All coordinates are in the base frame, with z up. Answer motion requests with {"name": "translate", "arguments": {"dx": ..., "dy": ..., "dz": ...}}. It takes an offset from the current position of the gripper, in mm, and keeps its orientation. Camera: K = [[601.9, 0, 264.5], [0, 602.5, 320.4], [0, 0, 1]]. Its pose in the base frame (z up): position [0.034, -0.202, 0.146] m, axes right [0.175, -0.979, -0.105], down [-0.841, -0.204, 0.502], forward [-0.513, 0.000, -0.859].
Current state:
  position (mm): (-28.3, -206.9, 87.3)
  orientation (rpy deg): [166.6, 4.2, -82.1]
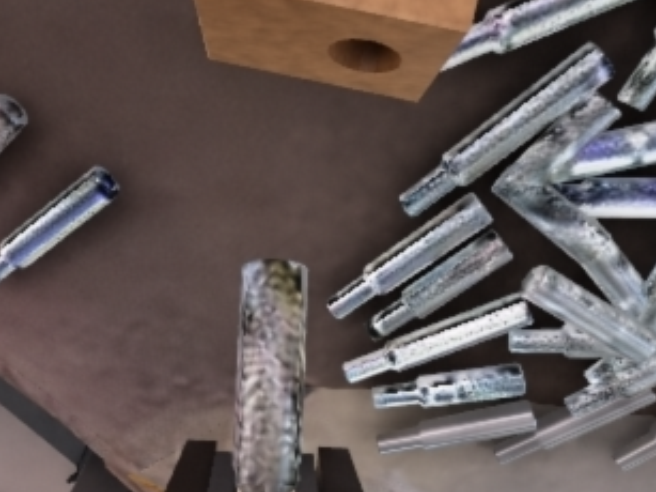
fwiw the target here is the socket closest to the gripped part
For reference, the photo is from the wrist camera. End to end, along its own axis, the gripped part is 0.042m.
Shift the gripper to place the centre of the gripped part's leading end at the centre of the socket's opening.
{"name": "translate", "arguments": {"dx": 26.1, "dy": -5.8, "dz": -12.6}}
